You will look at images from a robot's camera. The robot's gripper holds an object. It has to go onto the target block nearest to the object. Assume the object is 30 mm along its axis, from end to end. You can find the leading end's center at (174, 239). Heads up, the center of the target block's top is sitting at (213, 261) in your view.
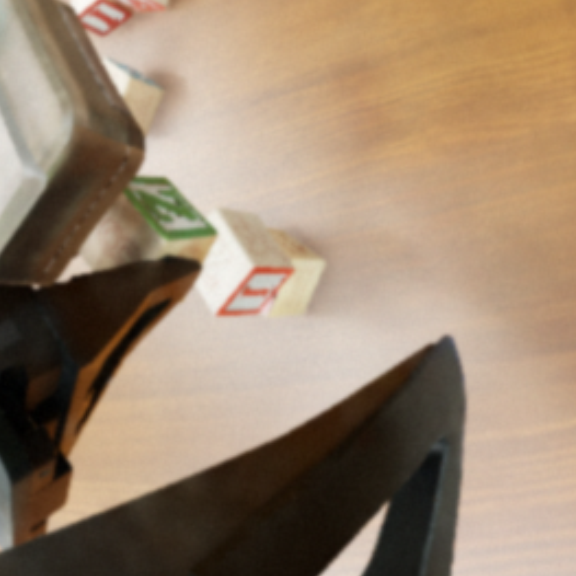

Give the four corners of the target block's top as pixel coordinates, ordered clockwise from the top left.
(215, 205), (255, 267), (214, 317), (176, 255)
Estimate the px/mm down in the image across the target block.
2.6
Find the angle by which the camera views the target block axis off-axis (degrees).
41°
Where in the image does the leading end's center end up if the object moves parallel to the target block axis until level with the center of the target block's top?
(229, 245)
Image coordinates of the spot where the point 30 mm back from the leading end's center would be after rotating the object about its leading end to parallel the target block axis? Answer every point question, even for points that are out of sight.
(111, 231)
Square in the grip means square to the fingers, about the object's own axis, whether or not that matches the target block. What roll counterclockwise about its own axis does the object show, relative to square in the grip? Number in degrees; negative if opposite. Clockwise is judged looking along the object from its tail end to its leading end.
9
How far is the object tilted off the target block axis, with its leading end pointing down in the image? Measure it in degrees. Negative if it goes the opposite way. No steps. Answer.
-7
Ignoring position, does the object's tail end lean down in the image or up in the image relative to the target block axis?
down
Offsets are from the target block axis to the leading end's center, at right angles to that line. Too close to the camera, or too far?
Too close.
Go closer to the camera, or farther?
Farther.
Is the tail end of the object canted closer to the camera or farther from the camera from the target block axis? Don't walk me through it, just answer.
closer
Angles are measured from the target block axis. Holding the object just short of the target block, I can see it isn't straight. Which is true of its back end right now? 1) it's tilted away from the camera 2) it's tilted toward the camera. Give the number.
2
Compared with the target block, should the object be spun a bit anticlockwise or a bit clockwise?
clockwise
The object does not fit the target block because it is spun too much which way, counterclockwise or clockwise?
counterclockwise
